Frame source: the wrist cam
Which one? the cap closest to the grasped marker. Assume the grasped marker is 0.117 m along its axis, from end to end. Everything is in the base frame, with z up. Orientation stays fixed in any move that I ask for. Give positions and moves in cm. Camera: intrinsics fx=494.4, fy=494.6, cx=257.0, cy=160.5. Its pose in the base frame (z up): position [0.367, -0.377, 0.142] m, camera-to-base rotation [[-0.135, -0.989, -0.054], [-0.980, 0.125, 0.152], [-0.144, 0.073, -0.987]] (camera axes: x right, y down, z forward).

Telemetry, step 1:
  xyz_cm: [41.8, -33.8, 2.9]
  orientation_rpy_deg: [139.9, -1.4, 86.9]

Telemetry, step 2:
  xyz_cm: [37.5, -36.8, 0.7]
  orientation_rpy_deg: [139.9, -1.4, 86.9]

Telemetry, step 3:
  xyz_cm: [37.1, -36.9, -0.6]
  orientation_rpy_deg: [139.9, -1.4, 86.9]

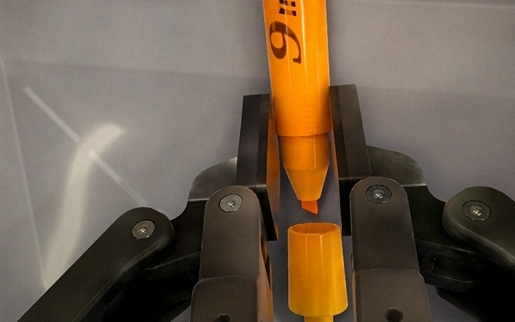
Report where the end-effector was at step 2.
[37.5, -36.8, 0.7]
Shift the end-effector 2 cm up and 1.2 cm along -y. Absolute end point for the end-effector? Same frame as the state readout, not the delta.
[37.1, -38.1, 1.4]
